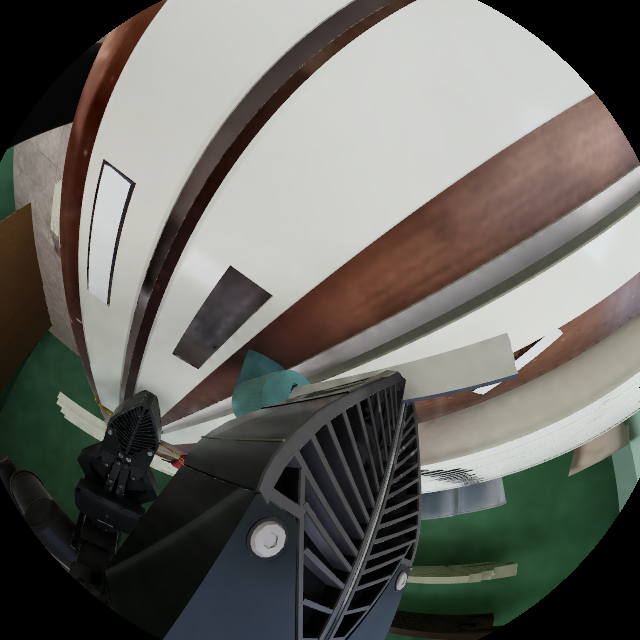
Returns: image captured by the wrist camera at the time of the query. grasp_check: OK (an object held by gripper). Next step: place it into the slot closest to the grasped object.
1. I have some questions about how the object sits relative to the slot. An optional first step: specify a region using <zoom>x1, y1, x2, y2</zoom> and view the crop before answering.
<zoom>230, 350, 330, 450</zoom>
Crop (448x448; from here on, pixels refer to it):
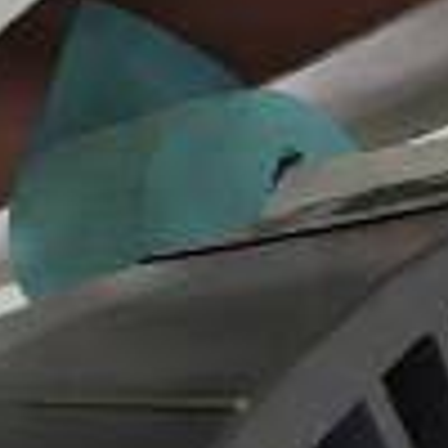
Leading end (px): (252, 227)
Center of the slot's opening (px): (270, 224)
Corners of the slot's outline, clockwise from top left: (284, 144), (302, 153), (257, 305), (237, 297)
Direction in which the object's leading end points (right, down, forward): [-0.72, 0.31, 0.63]
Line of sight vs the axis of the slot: 32°
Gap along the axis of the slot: 5 mm
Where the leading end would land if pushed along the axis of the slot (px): (222, 230)
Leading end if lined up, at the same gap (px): (301, 220)

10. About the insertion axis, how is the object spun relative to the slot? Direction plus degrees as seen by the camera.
CW 21°

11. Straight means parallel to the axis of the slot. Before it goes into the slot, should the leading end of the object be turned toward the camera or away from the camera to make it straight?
away

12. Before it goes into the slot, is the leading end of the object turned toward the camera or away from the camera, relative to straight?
toward

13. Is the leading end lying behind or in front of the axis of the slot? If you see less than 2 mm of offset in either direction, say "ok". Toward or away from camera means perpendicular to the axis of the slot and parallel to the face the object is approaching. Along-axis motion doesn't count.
In front

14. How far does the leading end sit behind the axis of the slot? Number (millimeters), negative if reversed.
-5

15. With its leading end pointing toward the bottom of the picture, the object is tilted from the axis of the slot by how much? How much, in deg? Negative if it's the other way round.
0
